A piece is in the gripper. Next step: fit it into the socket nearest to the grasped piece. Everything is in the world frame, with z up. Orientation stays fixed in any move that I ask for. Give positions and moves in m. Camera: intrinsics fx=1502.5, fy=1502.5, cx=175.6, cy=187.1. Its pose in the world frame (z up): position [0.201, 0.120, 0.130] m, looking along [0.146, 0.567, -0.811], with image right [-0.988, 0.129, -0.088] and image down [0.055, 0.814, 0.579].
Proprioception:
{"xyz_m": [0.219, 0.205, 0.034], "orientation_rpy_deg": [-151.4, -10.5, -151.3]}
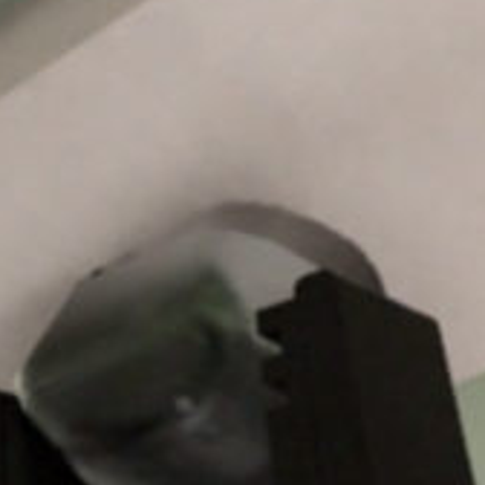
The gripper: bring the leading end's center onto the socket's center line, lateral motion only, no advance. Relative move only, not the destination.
[0.001, 0.004, 0.000]

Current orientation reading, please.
[-151.4, -10.5, -151.3]
